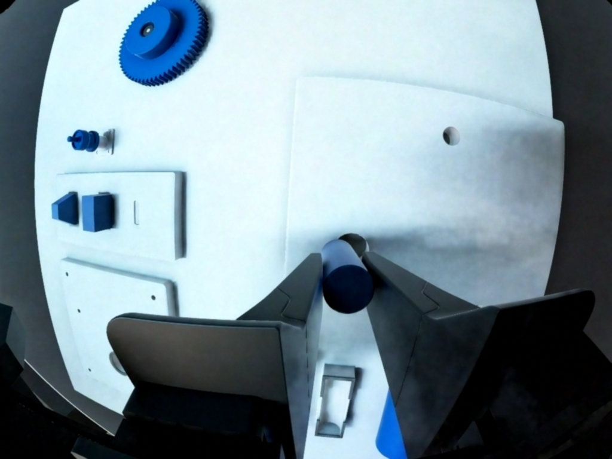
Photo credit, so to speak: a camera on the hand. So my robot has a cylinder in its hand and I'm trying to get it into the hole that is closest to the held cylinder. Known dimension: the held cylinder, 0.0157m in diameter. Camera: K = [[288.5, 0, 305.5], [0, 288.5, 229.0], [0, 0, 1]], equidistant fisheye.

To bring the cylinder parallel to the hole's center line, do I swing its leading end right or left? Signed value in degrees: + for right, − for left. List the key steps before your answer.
Leading end at (337, 255)
30 mm back along its center line: (343, 273)
If it were straight, that would be at (336, 276)
The difference has a component of 6.9 px right
At about 2.75 px/mm, that's 6.9 / 2.75 = 2.5 mm
Its back end leans asin(2.5 / 30) = 5° that way, so its leading end points left
Answer: 5

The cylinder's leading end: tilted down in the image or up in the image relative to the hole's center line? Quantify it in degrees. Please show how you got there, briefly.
Leading end at (337, 255)
30 mm back along its center line: (343, 273)
If it were straight, that would be at (336, 276)
The difference has a component of 3.1 px up in the image
At about 2.61 px/mm, that's 3.1 / 2.61 = 1.2 mm
Its back end leans asin(1.2 / 30) = 2° that way, so its leading end points down in the image
Answer: 2° down

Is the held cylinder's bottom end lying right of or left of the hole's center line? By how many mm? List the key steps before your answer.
Leading end at (337, 255), hole at (351, 251)
Gap along the axis ≈ 1.1 mm
Pushed straight in, it lands at (337, 255)
Its miss has a component of 13.6 px left
Scale that way ≈ 2.14 px/mm
Offset = 13.6 / 2.14 = 6.4 mm
Answer: 6.4 mm left

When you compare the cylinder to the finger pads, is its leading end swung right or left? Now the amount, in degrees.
1° right

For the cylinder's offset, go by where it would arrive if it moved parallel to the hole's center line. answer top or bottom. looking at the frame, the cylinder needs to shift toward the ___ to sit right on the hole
top

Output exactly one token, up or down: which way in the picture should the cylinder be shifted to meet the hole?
up

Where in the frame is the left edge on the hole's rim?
(332, 250)

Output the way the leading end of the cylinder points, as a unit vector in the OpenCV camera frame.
[0.03, -0.12, 0.99]

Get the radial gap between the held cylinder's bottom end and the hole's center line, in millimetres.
6.7
